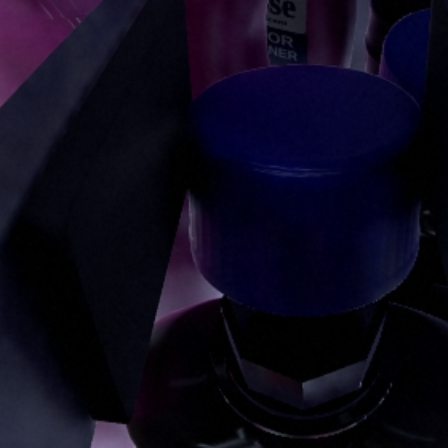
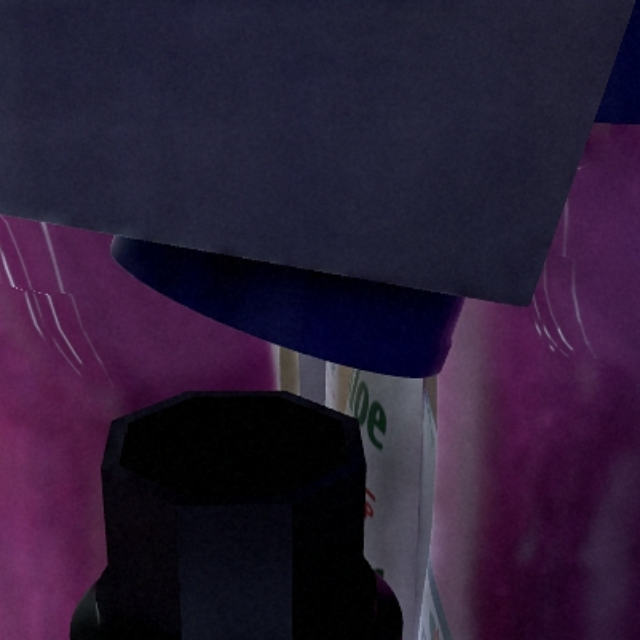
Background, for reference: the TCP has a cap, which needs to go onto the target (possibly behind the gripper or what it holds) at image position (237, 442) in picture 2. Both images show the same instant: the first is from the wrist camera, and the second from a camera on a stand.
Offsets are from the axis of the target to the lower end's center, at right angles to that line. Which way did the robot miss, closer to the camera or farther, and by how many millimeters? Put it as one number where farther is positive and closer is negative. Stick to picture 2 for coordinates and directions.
+2 mm

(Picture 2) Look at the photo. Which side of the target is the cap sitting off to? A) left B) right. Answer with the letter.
B

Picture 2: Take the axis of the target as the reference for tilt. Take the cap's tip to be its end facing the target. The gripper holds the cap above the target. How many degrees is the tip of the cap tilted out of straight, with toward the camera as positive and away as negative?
+8.9°

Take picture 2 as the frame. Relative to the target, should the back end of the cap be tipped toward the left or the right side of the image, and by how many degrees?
Toward the left side, 19.4 degrees

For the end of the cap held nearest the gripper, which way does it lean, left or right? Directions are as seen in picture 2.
right
